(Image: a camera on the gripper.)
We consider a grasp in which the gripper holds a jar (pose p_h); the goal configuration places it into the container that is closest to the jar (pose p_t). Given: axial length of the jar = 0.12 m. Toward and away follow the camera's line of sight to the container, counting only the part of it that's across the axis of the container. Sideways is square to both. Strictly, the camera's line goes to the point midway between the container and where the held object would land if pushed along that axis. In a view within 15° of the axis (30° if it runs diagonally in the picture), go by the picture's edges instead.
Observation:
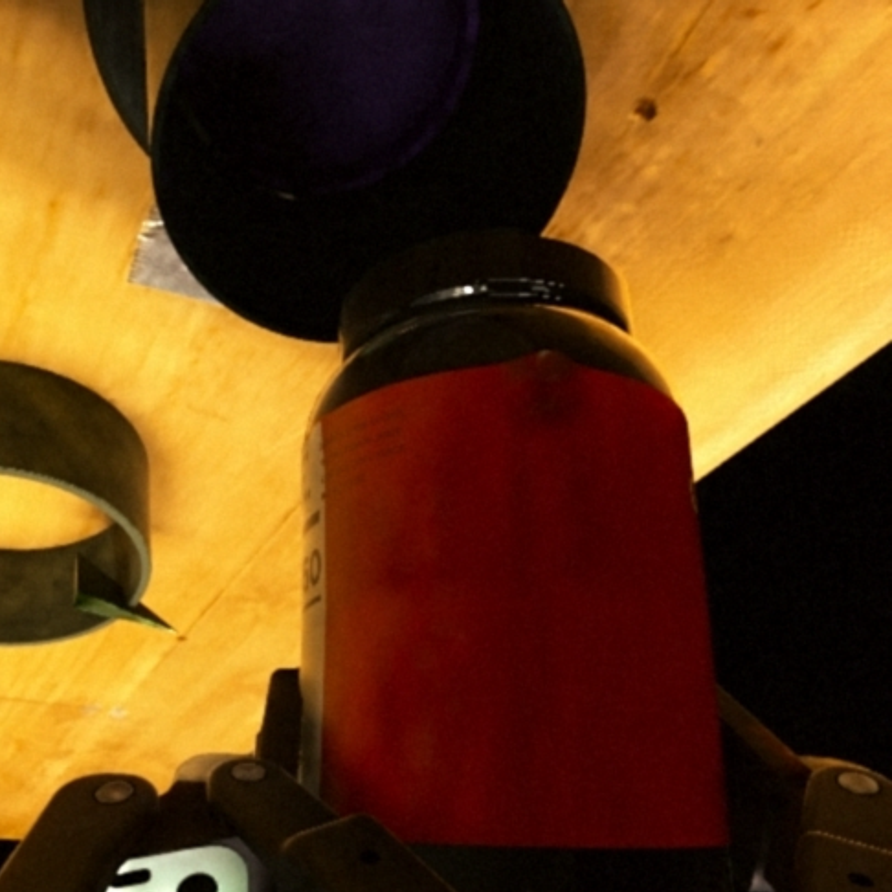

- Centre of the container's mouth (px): [369, 172]
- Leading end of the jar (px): [478, 320]
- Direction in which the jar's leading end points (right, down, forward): [0.02, -0.97, 0.25]
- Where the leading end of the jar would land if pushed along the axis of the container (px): [462, 276]
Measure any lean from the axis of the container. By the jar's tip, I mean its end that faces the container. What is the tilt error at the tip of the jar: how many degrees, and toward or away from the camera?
15° toward the camera
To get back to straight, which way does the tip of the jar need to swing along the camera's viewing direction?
Away from the camera
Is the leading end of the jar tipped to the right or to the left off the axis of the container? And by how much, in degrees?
14° right
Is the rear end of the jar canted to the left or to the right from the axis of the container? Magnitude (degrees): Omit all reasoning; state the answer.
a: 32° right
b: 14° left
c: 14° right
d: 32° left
b
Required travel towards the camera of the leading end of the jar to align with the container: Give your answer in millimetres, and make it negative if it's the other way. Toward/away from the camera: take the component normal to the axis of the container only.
30.4
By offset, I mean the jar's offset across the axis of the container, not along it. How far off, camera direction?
30.4 mm too far from the camera.
